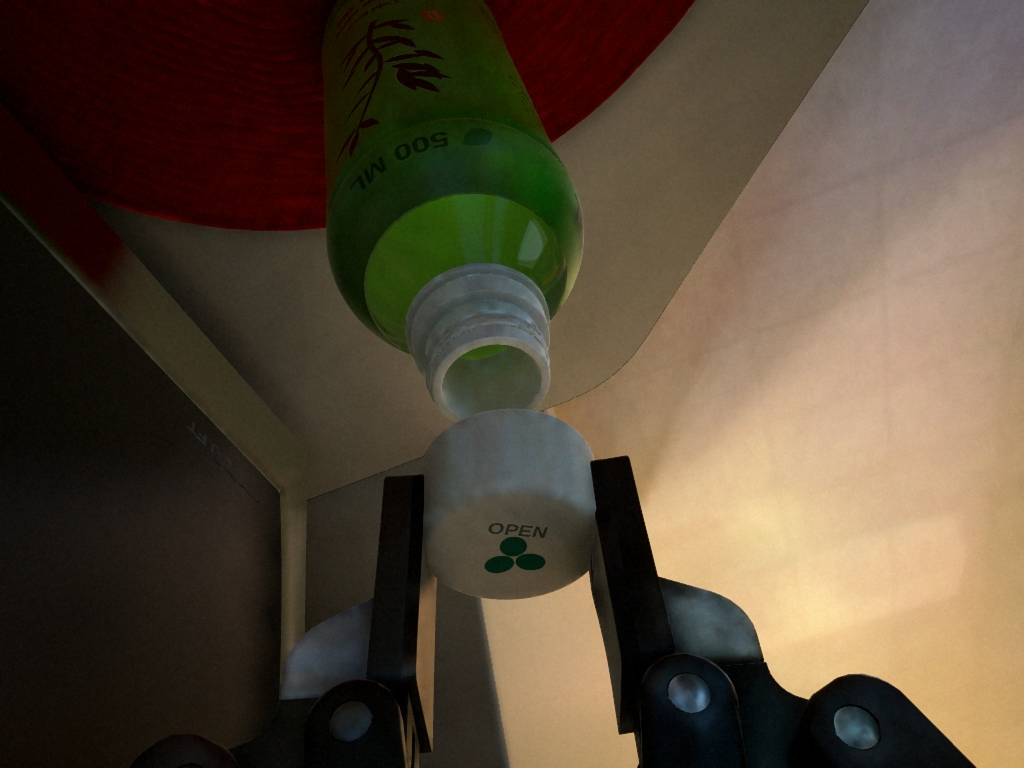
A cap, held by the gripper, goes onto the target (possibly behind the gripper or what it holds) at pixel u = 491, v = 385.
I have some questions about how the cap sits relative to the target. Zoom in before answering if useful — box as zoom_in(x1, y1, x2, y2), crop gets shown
zoom_in(300, 160, 720, 580)
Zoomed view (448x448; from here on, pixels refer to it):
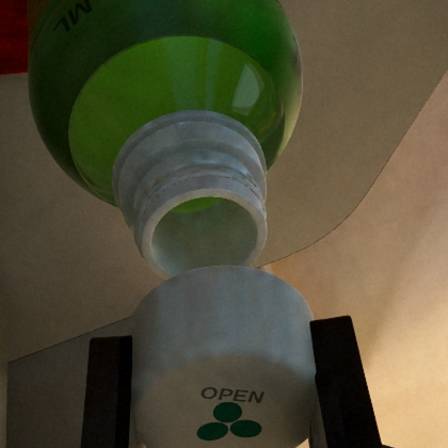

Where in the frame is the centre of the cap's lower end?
[221, 328]

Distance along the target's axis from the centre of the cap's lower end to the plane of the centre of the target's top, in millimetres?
31 mm

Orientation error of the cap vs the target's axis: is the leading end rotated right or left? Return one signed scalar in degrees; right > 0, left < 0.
7

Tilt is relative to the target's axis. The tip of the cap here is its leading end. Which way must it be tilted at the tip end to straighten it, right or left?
left

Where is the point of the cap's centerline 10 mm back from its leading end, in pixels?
[224, 376]

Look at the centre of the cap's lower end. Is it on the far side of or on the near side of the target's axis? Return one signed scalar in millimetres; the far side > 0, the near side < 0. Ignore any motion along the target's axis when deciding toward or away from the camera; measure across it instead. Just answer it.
-8

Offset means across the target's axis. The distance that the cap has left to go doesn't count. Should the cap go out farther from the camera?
Yes

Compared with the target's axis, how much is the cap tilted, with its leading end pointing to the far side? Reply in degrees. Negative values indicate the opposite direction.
-1

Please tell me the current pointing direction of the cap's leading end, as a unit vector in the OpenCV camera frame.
[-0.06, -0.67, 0.74]

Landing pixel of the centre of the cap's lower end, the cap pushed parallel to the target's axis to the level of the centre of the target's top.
[193, 210]

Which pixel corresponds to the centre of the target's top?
[204, 240]

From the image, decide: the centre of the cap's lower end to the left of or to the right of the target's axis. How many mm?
left, 1 mm

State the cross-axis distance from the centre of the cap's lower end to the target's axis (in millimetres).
8 mm
